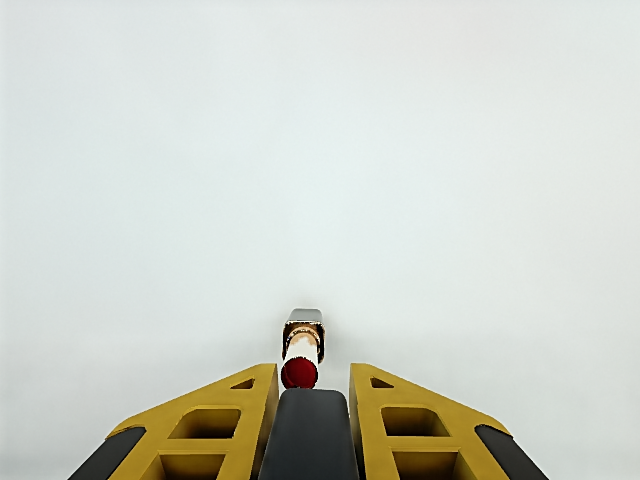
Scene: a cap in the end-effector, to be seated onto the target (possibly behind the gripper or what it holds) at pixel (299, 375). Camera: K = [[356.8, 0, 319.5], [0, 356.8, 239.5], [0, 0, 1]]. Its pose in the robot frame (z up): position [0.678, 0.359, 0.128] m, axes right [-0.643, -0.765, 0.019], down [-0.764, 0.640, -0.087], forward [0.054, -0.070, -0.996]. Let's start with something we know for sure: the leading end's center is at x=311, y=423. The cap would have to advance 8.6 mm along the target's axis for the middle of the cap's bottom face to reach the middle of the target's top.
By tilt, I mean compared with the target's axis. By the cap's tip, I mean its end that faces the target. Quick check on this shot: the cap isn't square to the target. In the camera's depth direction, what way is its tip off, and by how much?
Toward the camera, 4°
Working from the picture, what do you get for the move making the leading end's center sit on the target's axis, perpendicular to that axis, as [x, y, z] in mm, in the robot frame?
[7.9, -2.6, 0.0]
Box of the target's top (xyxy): [280, 355, 318, 395]
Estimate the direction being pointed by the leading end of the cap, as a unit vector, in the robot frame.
[0.04, -0.06, -1.00]
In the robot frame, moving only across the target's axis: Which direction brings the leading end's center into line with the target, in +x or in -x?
+x
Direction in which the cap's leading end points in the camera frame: [0.00, 0.02, 1.00]
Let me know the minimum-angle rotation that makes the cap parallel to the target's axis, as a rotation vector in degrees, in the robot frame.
[4, 2, 0]
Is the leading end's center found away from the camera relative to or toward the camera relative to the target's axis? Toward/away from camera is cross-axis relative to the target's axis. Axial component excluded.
Away
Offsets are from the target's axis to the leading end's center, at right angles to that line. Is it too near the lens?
No
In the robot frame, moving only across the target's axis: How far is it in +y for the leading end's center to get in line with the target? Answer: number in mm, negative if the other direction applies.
-2.6
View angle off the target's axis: 16 deg
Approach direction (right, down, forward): [-0.02, 0.09, 1.00]
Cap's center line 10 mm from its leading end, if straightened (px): x=311, y=445
